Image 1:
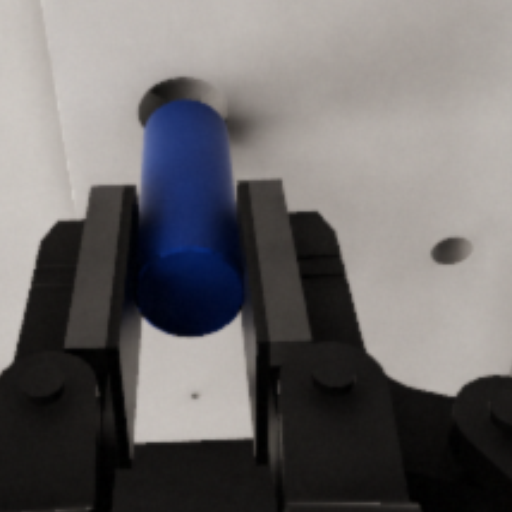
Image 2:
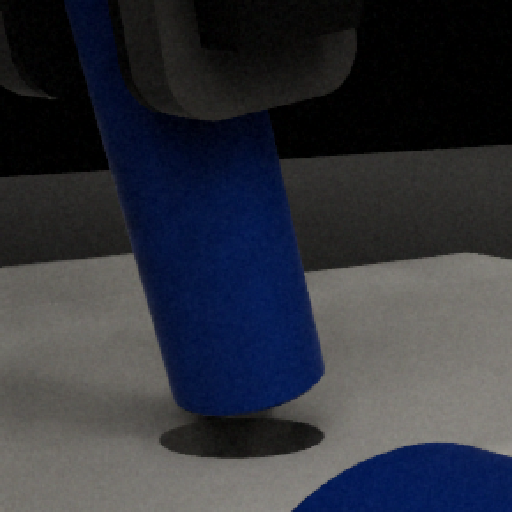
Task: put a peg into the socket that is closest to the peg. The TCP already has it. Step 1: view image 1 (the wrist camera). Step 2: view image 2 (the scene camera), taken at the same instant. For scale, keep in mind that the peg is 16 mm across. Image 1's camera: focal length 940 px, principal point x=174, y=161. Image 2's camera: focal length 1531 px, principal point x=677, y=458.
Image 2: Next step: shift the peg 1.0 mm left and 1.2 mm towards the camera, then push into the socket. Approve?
No. Swing the peg's rear end 11 degrees right and 10 degrees away from the camera, pivoting on its leading end. Then make that move, and slide it straight in.
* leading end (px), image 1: x=185, y=137
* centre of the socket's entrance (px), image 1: x=182, y=112
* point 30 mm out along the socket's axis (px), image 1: x=188, y=228
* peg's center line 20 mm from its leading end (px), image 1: x=187, y=191
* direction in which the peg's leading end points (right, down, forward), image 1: [0.00, -0.48, 0.88]
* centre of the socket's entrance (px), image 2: x=242, y=436
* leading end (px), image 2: x=250, y=385
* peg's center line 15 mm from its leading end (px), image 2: x=217, y=252
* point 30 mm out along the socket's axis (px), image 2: x=233, y=150
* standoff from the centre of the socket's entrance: 5.3 mm
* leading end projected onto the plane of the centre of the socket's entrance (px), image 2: x=252, y=433
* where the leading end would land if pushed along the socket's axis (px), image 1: x=184, y=118
